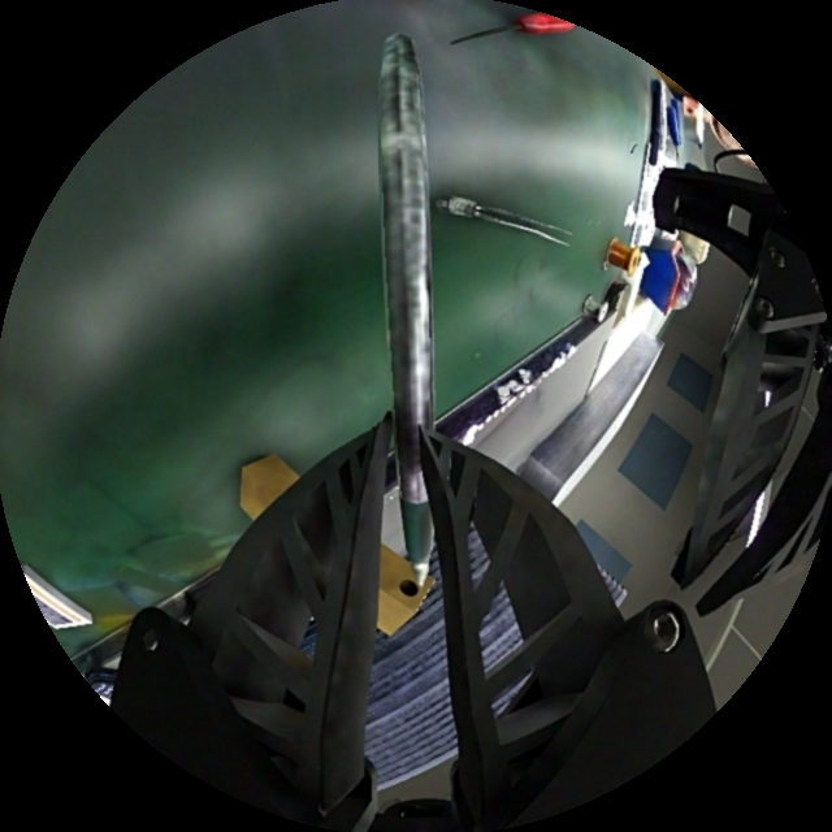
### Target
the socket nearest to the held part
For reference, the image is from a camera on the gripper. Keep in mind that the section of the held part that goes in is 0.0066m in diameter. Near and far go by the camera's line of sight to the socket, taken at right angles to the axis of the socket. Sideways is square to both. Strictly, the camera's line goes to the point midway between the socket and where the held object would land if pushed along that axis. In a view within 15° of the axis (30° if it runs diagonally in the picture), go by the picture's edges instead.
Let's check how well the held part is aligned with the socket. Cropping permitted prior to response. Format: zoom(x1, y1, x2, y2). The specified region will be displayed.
zoom(370, 520, 500, 650)
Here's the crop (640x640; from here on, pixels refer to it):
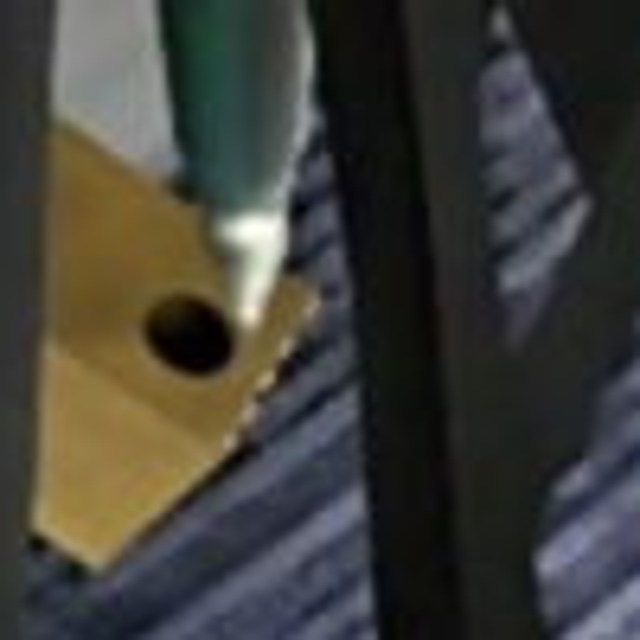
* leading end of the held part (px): (249, 330)
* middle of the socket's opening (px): (189, 335)
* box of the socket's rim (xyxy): [143, 294, 235, 377]
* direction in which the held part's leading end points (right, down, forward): [0.04, 0.90, 0.43]
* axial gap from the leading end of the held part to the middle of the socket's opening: 3.1 mm
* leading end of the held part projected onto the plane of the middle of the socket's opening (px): (234, 346)
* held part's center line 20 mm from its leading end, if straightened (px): (359, 208)
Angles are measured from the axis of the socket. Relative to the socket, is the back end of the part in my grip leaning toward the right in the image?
No
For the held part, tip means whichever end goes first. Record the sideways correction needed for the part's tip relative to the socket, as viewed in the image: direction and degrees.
Left, 21°
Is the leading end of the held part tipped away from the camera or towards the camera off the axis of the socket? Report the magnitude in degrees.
15 degrees away
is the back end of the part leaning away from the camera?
no
